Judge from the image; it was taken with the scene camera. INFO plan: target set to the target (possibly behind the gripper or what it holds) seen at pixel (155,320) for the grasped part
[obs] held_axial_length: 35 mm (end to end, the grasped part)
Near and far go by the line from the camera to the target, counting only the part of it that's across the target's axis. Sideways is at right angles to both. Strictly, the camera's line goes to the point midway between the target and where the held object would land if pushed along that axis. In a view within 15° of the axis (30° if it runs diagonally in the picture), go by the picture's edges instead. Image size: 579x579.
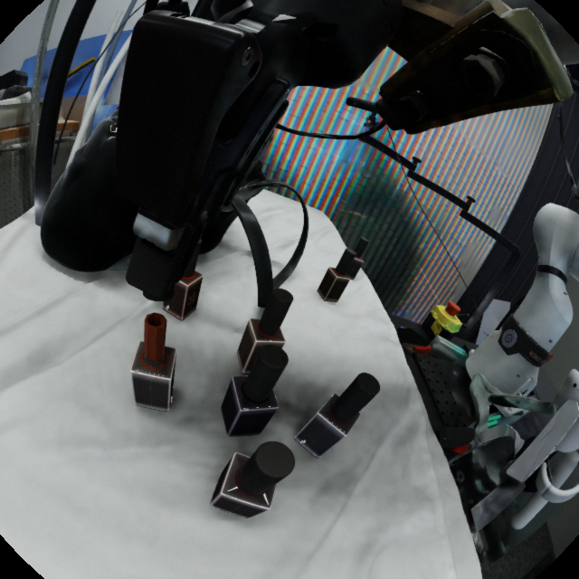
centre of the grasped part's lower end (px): (158, 294)
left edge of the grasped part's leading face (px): (142, 293)
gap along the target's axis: 16 mm
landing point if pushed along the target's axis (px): (156, 317)
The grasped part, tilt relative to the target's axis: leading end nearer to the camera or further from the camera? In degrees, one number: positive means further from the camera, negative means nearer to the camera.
-12
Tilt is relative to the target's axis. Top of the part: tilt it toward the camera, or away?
Toward
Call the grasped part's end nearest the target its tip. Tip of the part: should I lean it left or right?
Left.
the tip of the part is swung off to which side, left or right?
right
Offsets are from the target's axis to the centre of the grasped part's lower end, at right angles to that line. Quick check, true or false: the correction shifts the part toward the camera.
True
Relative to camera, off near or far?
Far
